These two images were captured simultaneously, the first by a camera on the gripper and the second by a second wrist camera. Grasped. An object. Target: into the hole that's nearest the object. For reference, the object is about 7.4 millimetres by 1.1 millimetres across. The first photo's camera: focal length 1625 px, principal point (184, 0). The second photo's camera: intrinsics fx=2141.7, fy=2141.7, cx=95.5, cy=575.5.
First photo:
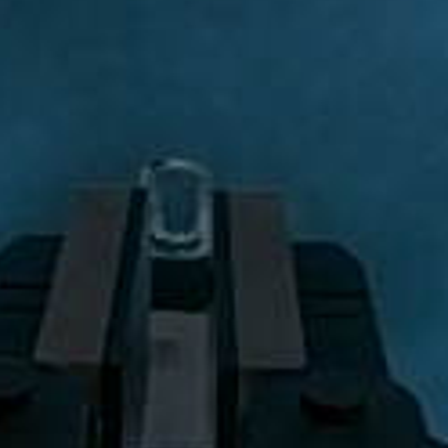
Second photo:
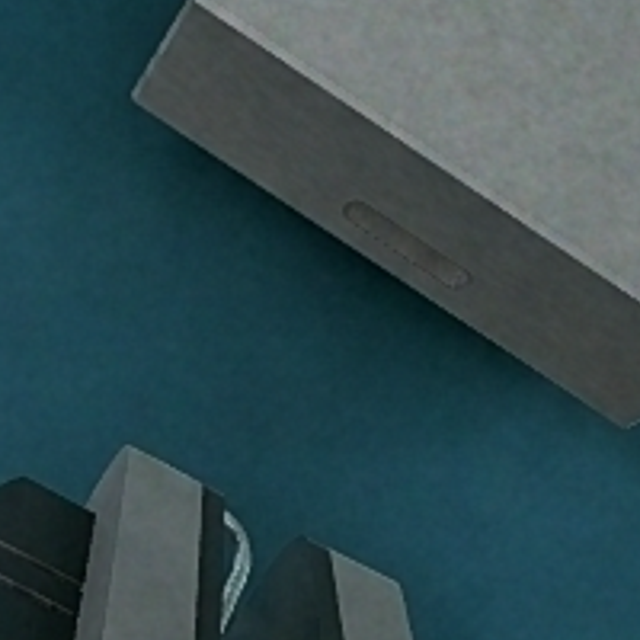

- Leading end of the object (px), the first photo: (174, 254)
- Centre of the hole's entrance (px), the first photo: (134, 352)
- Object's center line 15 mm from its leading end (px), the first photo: (179, 208)
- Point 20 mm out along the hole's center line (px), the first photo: (151, 272)
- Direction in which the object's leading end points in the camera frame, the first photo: [-0.04, 0.44, 0.90]
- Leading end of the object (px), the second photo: (219, 507)
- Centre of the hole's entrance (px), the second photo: (407, 245)
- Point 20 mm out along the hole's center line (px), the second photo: (274, 469)
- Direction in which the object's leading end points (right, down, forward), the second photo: [0.39, -0.82, 0.42]
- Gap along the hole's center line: 24.6 mm
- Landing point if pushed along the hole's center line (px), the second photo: (386, 229)
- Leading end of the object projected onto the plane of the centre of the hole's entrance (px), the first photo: (151, 354)
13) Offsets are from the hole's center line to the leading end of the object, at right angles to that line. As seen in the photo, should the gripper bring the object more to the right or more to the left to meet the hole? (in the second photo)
It should bring it more to the right.
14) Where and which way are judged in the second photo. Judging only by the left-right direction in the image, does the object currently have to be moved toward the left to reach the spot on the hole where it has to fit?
No
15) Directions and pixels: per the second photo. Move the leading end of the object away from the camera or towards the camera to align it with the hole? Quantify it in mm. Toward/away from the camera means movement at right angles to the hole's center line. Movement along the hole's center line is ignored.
0.5 mm away
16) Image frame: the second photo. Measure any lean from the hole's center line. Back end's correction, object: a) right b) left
b
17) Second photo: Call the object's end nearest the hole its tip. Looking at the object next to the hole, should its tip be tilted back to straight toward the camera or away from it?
Its tip should be tilted back toward the camera.
